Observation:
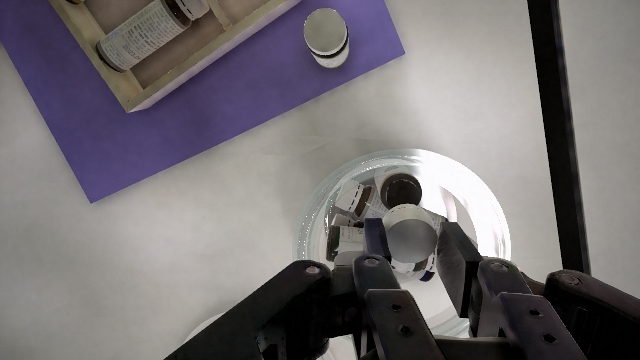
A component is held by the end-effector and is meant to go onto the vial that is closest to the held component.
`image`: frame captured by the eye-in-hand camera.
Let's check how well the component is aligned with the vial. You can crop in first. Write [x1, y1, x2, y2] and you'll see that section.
[340, 170, 460, 290]
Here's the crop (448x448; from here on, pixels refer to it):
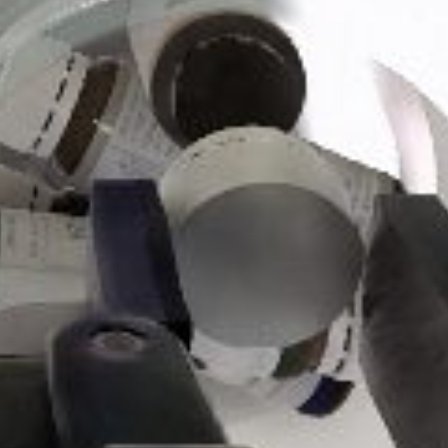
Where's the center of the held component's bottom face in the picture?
(246, 205)
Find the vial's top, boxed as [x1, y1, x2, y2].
[174, 42, 298, 161]
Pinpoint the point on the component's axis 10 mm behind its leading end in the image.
(258, 251)
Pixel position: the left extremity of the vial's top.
(173, 101)
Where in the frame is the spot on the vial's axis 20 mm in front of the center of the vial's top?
(255, 137)
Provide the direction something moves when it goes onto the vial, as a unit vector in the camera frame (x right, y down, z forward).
[0.07, -0.19, 0.98]
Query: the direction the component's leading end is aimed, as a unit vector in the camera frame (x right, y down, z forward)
[0.06, -0.40, 0.92]
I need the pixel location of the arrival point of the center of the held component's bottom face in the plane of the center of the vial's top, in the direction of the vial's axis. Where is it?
(199, 103)
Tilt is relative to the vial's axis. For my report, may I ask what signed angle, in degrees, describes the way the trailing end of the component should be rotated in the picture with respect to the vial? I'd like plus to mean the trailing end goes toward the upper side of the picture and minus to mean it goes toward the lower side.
+12°
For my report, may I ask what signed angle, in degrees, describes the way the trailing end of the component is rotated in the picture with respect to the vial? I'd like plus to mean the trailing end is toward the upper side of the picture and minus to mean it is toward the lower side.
-12°
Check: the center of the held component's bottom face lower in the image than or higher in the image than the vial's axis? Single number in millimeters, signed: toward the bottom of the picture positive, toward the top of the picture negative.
0
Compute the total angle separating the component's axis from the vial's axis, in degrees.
12
